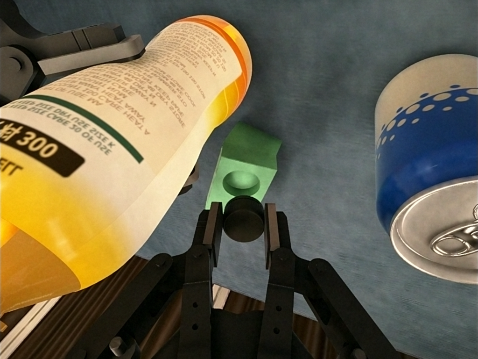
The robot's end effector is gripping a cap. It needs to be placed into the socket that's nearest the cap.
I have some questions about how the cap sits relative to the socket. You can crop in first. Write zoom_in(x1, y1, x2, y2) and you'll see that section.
zoom_in(190, 150, 300, 260)
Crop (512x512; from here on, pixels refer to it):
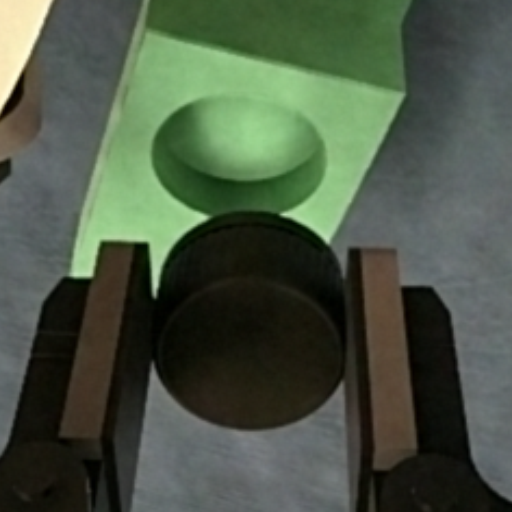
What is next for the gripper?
Tilt the cap's back end 14.8° farther from the camera, pivoting on its leading end. Move the cap 3 mm left and 2 mm farther from the camera. Then push it straight in.
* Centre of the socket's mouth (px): [238, 160]
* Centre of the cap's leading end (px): [251, 289]
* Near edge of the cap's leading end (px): [255, 209]
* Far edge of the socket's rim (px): [235, 220]
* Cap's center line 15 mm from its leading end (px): [250, 349]
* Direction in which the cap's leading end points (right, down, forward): [0.02, -0.47, 0.88]
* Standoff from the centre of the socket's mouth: 30 mm
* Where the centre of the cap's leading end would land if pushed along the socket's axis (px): [258, 153]
